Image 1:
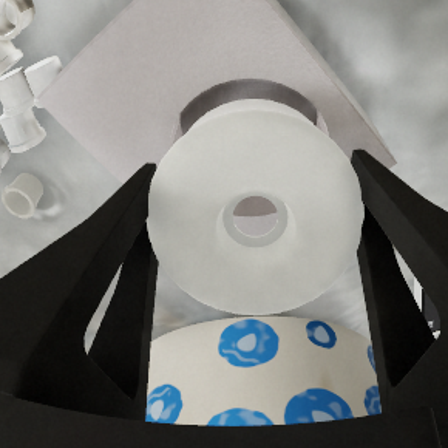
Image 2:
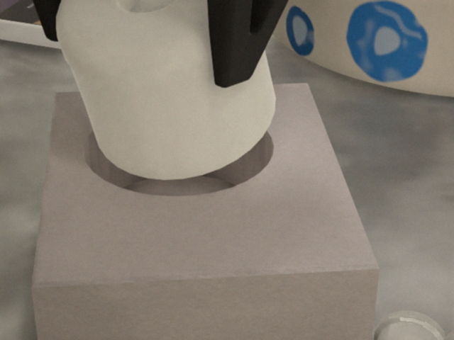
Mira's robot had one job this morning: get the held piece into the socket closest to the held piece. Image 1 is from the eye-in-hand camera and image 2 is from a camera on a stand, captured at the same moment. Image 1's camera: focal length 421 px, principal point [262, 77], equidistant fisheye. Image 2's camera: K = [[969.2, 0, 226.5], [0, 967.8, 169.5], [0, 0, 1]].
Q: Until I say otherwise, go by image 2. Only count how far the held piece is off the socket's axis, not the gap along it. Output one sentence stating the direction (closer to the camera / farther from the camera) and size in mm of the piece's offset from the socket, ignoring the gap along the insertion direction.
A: The piece is 5 mm farther from the camera.

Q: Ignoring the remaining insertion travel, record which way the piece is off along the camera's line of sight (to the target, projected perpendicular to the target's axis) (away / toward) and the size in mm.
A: Away, 5 mm

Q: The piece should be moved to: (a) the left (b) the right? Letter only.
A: a

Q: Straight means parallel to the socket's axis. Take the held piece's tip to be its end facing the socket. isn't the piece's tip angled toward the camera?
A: no

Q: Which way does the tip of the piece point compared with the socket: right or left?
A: Right

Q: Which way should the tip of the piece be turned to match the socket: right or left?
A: Left

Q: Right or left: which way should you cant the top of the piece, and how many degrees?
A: Right, 11 degrees
